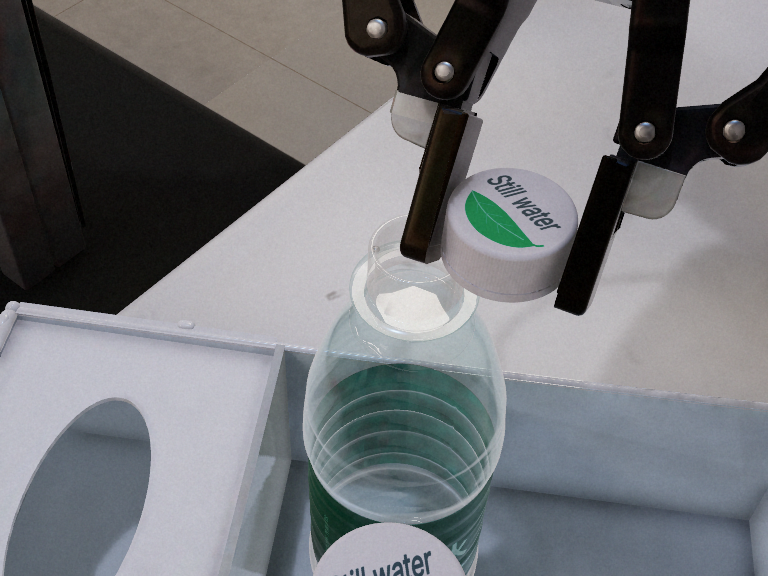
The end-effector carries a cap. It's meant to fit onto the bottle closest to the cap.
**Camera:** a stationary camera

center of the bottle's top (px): (417, 247)
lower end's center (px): (505, 253)
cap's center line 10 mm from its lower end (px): (510, 225)
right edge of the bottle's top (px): (468, 253)
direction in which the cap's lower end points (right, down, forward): [-0.03, 0.66, 0.75]
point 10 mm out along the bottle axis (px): (420, 220)
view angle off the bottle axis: 43°
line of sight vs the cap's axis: 44°
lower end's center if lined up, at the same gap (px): (418, 240)
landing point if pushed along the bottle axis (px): (504, 260)
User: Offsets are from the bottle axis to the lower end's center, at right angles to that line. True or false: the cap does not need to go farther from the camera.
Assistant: False
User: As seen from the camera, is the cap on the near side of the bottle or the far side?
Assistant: near
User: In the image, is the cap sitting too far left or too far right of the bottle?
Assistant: Right
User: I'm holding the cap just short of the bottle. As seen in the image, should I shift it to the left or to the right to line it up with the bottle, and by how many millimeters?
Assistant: To the left, 22.2 mm
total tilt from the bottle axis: 1°
